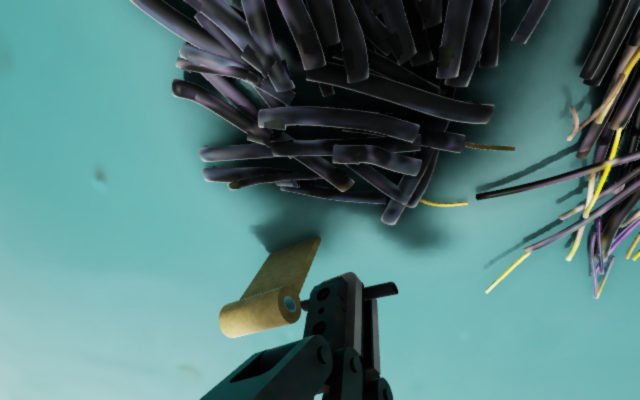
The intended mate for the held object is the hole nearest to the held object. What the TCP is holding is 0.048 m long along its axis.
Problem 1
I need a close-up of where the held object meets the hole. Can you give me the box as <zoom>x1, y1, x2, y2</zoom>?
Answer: <zoom>250, 250, 350, 350</zoom>
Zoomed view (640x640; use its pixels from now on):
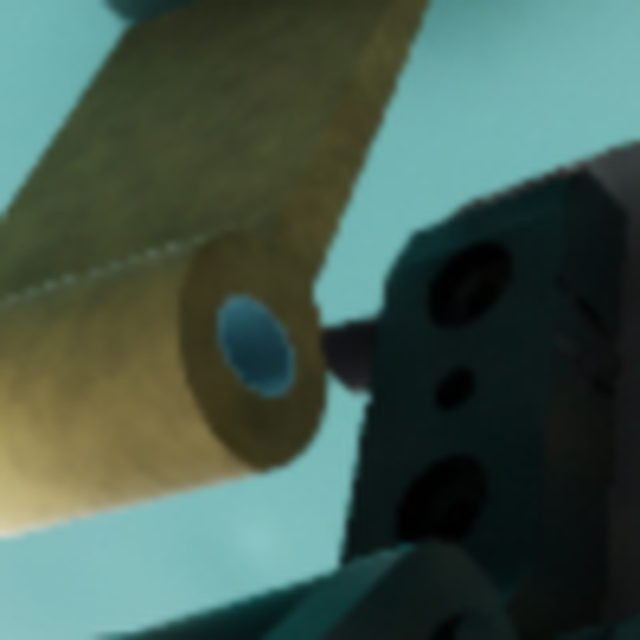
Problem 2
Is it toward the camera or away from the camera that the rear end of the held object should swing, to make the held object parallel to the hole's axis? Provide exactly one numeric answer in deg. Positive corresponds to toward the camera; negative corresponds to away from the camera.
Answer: -2
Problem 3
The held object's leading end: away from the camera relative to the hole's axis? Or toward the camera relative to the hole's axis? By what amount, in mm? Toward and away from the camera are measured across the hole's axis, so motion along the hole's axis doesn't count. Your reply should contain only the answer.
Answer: 0 mm
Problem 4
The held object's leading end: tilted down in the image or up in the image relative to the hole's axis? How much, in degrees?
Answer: Up, 3 deg
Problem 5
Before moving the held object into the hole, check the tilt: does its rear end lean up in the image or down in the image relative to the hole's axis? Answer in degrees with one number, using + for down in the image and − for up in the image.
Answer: 3
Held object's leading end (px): [348, 359]
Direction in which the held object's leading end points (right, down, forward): [-0.80, 0.31, 0.51]
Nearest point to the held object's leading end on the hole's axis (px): [340, 323]
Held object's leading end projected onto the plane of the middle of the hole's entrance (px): [263, 382]
